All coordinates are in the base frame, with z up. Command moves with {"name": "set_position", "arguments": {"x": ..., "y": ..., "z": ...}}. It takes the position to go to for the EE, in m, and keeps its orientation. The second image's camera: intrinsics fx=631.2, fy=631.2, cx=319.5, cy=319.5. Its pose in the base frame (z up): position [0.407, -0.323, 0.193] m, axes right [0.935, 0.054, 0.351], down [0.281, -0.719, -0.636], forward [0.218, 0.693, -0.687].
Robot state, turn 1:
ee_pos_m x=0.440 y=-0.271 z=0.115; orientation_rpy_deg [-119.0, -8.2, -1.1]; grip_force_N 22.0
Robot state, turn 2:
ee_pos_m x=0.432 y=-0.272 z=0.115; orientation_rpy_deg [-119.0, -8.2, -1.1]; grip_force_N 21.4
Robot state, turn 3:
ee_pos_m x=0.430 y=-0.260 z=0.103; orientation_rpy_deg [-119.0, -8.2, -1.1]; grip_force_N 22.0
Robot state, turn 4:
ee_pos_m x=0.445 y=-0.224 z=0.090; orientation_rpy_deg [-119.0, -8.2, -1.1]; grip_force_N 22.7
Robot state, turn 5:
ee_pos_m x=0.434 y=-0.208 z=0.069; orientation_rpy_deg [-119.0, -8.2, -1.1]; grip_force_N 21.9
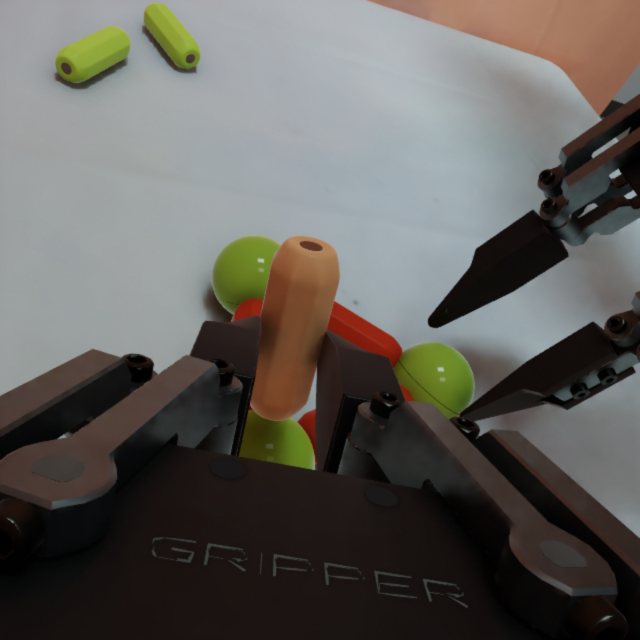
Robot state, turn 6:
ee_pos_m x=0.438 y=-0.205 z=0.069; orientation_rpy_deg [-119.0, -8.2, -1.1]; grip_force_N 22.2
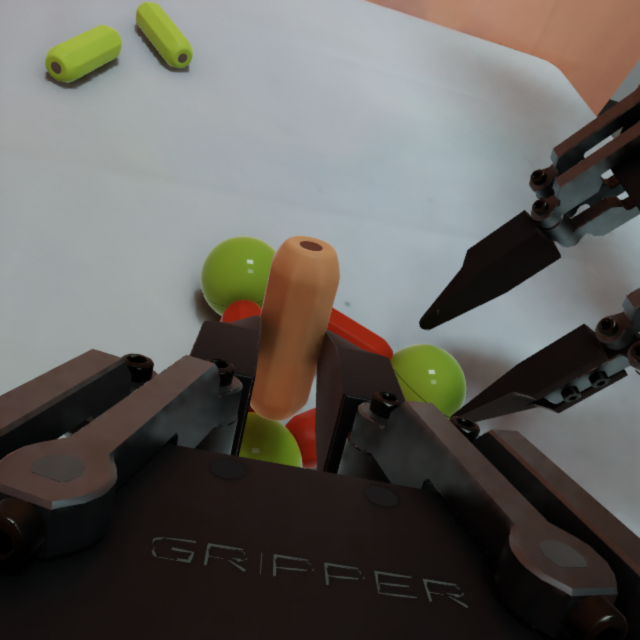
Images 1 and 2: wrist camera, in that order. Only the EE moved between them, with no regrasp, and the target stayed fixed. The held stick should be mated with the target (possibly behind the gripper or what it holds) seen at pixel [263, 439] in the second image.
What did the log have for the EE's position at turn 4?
x=0.445 y=-0.224 z=0.090
